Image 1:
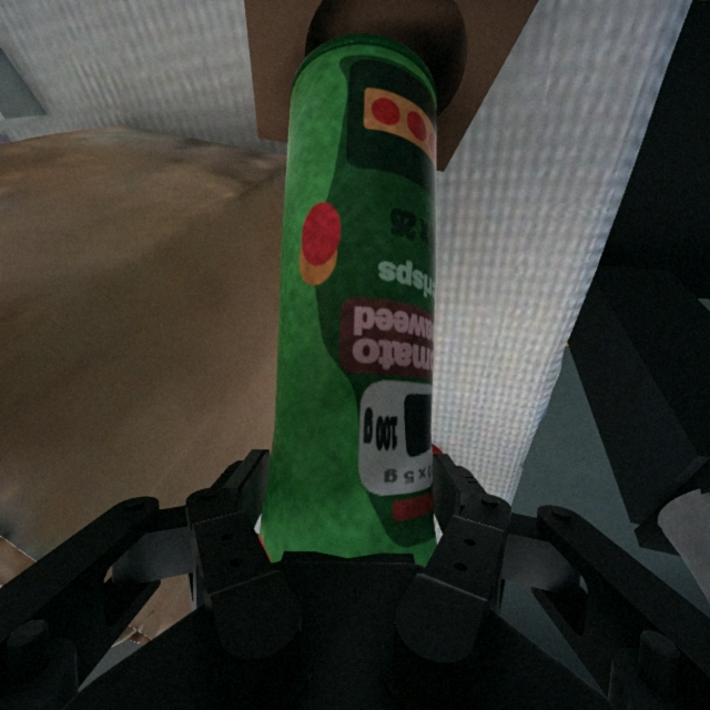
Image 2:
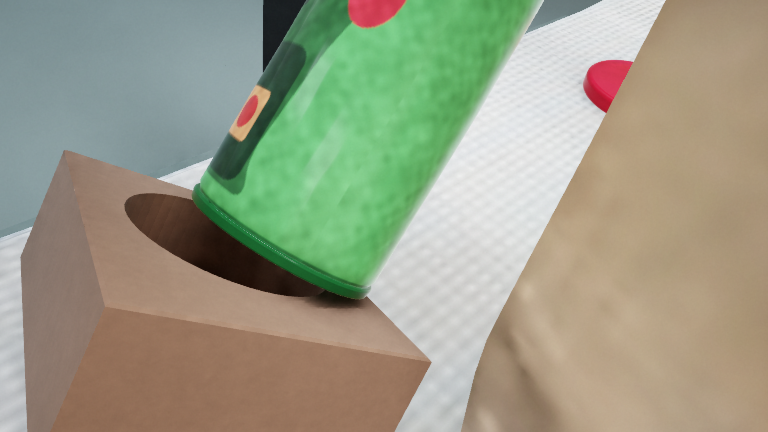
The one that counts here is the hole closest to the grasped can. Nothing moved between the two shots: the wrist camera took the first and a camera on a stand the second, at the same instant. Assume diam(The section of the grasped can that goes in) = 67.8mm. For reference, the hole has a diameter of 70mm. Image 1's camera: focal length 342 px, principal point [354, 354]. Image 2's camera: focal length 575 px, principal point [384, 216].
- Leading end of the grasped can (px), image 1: [363, 106]
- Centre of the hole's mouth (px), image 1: [384, 70]
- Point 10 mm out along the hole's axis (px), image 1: [384, 87]
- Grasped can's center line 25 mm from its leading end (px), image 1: [361, 155]
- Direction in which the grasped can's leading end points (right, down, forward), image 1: [0.04, -0.99, 0.14]
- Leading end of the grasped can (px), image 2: [281, 244]
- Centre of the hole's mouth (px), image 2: [231, 241]
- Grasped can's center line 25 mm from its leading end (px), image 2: [320, 181]
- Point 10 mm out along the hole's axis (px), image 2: [244, 214]
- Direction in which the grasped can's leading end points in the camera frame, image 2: [-0.53, 0.85, 0.03]
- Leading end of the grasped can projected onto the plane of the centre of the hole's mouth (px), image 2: [274, 259]
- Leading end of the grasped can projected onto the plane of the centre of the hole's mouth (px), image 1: [364, 97]
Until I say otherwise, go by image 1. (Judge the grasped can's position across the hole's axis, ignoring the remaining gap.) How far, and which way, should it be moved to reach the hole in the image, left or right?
9 mm right
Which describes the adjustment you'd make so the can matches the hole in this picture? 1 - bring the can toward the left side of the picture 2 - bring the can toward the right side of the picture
2
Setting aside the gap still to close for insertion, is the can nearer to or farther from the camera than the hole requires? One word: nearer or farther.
farther
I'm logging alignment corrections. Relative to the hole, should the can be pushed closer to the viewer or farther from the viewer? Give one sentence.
It should be pushed closer to the viewer.
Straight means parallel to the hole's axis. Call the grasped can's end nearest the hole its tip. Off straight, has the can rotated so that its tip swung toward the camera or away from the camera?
Toward the camera
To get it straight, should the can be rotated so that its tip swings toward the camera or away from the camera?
Away from the camera
